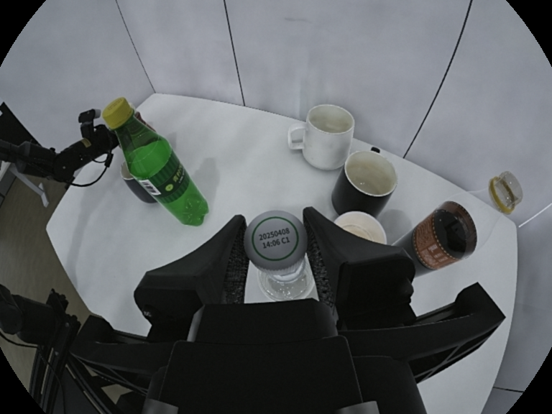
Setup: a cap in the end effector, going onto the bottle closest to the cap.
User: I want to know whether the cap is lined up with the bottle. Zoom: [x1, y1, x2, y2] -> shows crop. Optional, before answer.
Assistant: [230, 220, 340, 330]
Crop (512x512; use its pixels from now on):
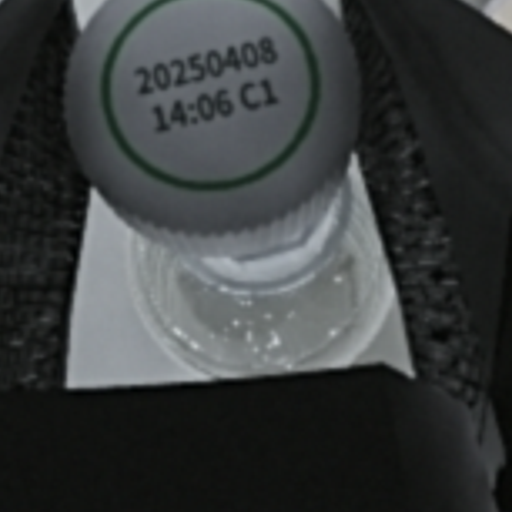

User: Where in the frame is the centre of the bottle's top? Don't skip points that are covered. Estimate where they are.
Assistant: (252, 179)

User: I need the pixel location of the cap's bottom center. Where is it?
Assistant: (218, 124)

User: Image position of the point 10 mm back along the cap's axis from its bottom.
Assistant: (212, 97)

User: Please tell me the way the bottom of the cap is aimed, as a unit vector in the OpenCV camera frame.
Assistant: [0.07, 0.46, 0.89]

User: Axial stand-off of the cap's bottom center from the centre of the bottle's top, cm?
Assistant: Unclear from nearly end-on: about 3.20 to 4.80 cm. A side view would help.

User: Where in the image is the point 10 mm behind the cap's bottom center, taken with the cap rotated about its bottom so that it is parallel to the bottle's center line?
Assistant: (212, 97)

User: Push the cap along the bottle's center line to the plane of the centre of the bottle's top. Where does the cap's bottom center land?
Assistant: (234, 195)

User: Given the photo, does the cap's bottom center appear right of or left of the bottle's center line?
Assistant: Left

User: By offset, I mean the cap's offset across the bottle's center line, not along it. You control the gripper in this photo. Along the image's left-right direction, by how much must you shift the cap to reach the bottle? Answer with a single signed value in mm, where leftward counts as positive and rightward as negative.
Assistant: -2.8 mm

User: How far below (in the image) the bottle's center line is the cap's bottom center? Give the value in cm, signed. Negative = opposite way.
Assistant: 0.24

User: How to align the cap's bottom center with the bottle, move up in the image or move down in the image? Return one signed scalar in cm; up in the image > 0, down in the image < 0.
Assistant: 0.24

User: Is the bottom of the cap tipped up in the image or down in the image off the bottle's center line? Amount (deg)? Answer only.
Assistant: 0 degrees

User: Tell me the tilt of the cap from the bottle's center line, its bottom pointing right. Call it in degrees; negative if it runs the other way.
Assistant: 0
